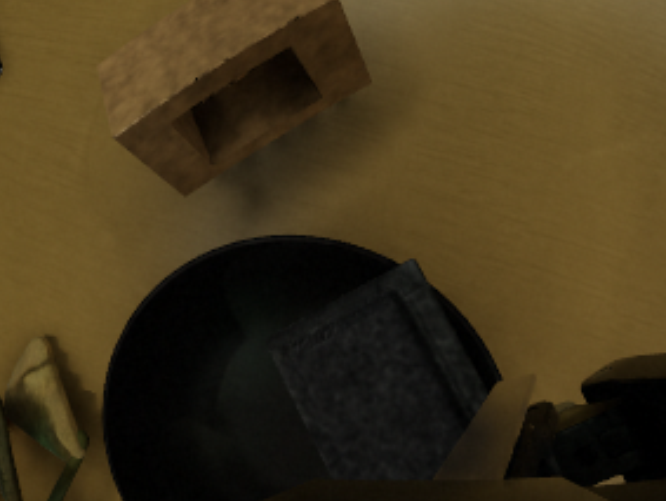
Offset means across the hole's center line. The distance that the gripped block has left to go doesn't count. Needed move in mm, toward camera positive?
6.0 mm
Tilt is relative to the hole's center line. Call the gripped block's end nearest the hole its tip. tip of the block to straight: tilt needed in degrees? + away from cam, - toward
+7°
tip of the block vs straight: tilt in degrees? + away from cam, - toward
-7°
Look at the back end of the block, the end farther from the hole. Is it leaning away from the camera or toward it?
Away
